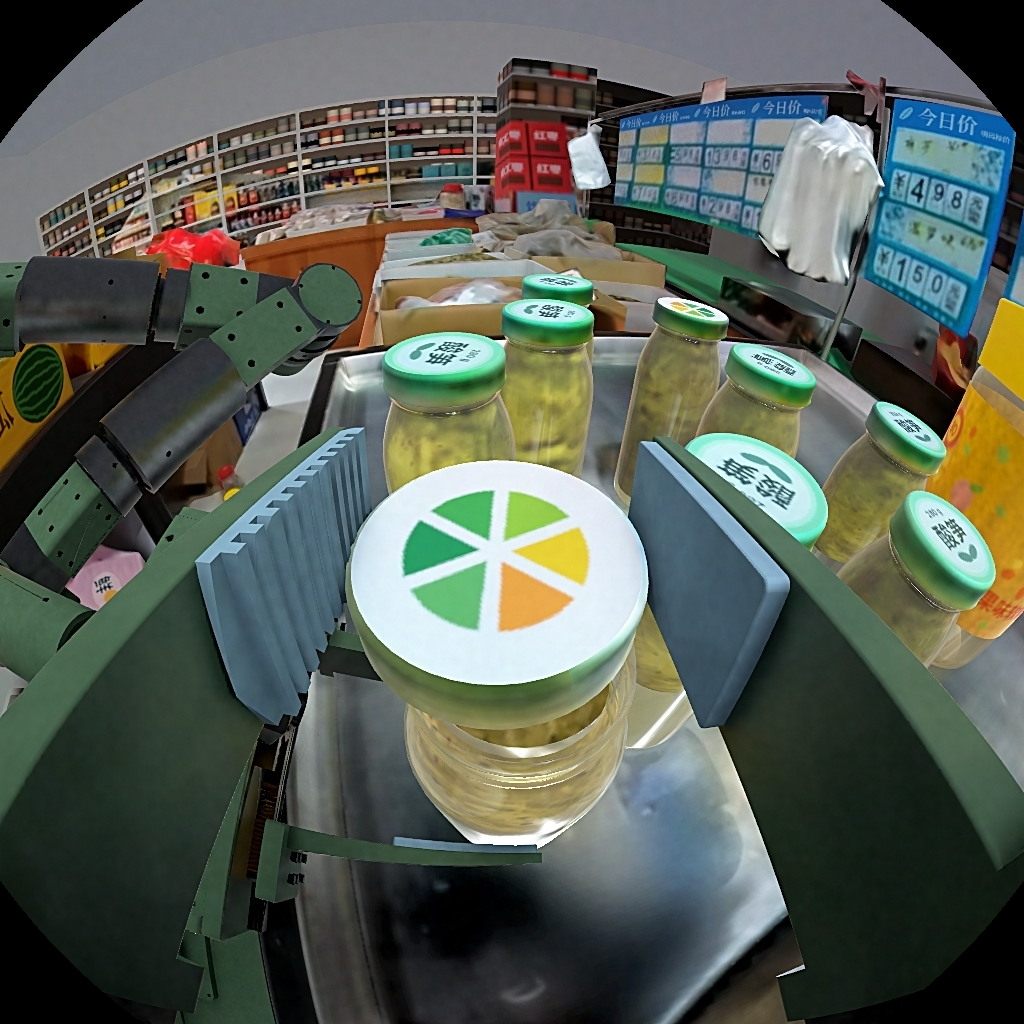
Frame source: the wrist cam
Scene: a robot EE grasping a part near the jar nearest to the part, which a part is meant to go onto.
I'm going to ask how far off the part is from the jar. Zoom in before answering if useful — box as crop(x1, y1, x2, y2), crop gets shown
crop(270, 410, 810, 950)
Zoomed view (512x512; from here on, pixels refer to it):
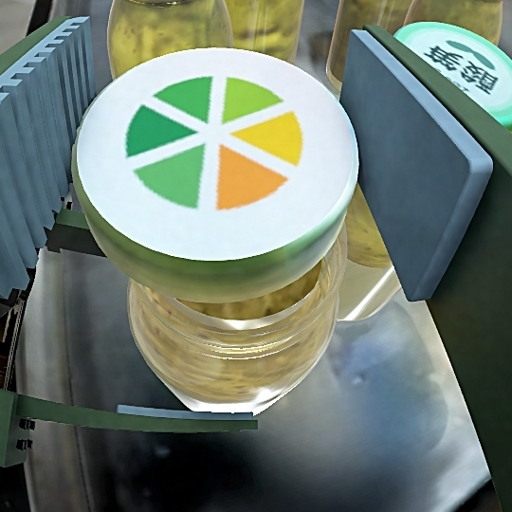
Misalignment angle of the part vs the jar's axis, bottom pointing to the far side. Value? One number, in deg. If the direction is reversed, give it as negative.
0
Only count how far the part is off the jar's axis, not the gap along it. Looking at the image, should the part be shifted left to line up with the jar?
No
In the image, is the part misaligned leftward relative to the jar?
Yes
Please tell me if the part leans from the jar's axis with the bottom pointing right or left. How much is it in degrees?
1° right
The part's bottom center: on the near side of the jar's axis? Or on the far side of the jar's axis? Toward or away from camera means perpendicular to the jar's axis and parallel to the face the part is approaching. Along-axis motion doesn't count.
far side
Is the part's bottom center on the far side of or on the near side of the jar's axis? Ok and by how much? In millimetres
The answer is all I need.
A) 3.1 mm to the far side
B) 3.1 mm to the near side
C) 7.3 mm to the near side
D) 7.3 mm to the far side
D
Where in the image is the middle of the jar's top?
[239, 226]
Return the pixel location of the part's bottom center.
[215, 175]
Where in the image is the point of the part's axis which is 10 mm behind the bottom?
[214, 142]
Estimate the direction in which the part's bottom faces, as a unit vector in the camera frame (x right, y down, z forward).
[-0.01, 0.73, 0.68]
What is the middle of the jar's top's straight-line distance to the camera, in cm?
8.3 cm
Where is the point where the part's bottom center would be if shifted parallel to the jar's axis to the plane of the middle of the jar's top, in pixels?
[215, 195]
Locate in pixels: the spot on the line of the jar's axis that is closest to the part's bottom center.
[240, 208]
